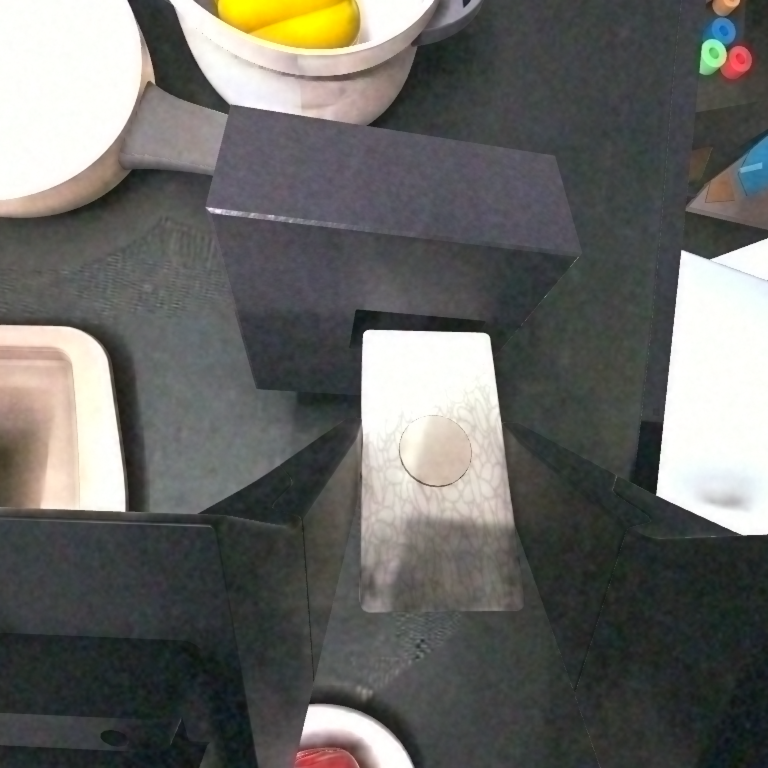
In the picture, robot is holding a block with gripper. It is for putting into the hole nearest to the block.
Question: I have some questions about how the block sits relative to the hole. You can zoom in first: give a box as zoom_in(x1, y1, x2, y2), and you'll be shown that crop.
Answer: zoom_in(240, 200, 660, 620)
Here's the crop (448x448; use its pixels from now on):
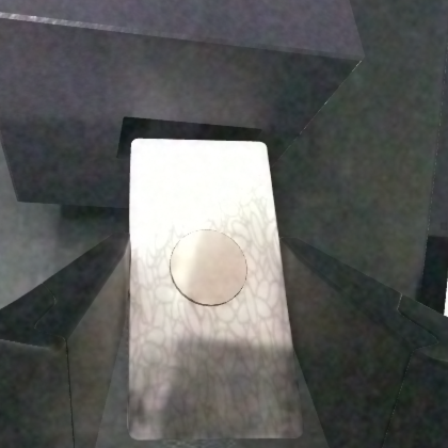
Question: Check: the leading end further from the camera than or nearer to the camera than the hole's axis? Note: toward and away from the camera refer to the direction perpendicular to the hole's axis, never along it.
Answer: further
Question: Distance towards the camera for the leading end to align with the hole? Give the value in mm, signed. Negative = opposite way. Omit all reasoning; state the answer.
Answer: 3.6
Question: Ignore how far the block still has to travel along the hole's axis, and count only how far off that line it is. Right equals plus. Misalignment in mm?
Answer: 2.2 mm
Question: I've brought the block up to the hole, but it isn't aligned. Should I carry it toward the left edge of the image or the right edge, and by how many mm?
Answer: The left edge, 2.2 mm
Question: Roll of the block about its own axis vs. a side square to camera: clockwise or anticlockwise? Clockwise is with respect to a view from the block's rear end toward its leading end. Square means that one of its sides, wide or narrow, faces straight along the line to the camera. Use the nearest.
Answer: clockwise
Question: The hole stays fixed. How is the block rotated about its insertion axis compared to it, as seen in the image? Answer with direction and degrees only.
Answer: counterclockwise 5.4 degrees
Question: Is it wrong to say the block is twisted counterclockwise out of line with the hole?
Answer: No
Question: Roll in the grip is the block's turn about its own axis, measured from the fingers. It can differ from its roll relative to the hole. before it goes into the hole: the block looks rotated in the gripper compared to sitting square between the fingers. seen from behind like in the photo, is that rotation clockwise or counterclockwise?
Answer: clockwise
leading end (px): [194, 157]
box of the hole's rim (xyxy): [116, 116, 263, 167]
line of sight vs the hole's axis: 58.0°
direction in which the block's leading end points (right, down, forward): [-0.01, -0.91, 0.42]
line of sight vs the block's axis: 60.2°
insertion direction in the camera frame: [-0.01, -0.90, 0.43]
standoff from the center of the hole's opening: 2.4 mm
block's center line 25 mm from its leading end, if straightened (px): [198, 239]
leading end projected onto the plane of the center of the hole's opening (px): [193, 150]
